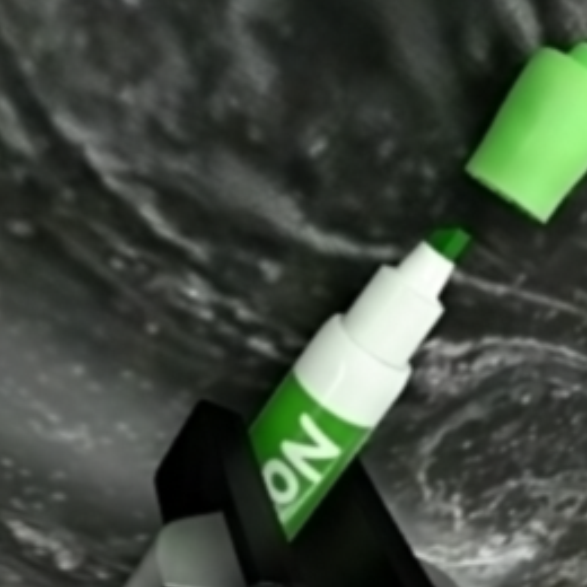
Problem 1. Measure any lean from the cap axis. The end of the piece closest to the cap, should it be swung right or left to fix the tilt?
It should be swung left.
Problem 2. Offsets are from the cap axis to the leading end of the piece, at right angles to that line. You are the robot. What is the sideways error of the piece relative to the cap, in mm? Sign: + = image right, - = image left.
-2.7 mm
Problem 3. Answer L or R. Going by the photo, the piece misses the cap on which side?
L
